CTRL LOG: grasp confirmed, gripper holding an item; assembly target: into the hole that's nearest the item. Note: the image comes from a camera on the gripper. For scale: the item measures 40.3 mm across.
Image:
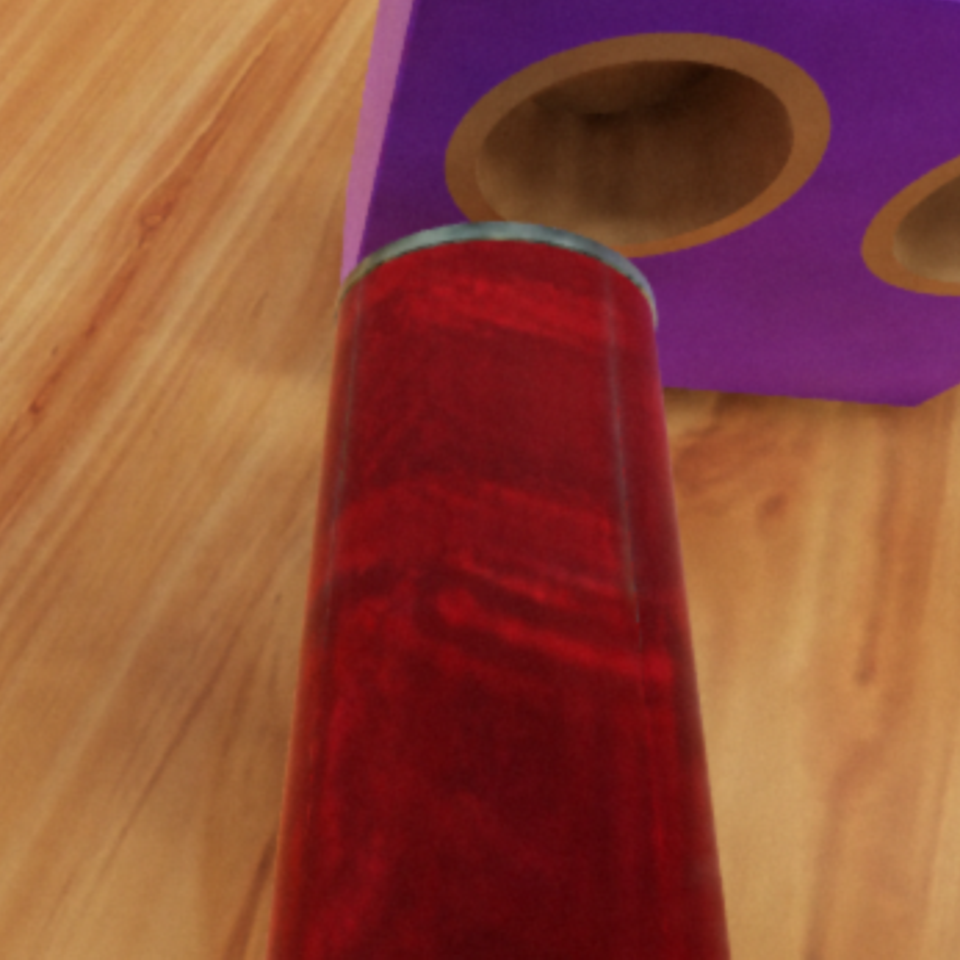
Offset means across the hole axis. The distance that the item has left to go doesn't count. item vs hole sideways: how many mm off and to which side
19 mm, left

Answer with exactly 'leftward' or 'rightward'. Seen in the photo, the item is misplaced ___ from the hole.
leftward

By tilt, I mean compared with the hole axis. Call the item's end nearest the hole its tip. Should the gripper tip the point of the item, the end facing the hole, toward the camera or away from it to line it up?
Toward the camera

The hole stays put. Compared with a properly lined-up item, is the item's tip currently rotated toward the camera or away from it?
The tip is rotated 6° away from the camera.
